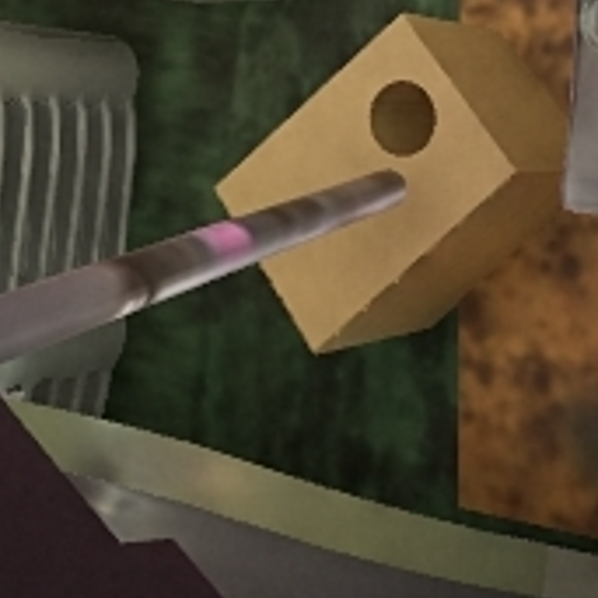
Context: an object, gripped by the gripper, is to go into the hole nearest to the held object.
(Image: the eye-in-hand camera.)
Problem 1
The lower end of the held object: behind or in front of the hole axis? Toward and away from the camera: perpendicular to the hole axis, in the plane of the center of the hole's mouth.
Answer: in front
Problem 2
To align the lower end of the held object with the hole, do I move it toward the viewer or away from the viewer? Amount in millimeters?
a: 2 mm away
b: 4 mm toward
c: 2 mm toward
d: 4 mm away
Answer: d
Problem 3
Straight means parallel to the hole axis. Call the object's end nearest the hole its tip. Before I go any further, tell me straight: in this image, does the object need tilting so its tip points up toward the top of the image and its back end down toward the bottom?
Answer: No
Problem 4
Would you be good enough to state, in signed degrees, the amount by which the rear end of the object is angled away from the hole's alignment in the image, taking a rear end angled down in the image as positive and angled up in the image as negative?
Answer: +5°
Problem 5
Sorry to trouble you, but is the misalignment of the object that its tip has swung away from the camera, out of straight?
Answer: Yes
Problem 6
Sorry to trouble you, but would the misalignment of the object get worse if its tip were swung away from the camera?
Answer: Yes
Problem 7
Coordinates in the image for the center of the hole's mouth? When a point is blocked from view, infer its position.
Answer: [402, 118]
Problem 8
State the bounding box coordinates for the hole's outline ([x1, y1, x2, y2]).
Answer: [369, 80, 435, 156]
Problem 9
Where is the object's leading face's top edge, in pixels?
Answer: [391, 167]
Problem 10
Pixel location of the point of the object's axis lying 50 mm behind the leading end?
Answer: [255, 236]
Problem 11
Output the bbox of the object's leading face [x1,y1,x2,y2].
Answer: [374, 168, 409, 206]
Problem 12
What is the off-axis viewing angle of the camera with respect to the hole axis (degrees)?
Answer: 25 degrees
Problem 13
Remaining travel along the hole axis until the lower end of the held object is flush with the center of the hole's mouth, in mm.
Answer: 13 mm
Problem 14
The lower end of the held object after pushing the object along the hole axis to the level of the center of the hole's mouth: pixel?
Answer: [430, 185]
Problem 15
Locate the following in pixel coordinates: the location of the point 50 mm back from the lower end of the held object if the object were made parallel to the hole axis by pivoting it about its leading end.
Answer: [196, 194]
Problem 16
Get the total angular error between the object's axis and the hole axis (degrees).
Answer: 10 degrees
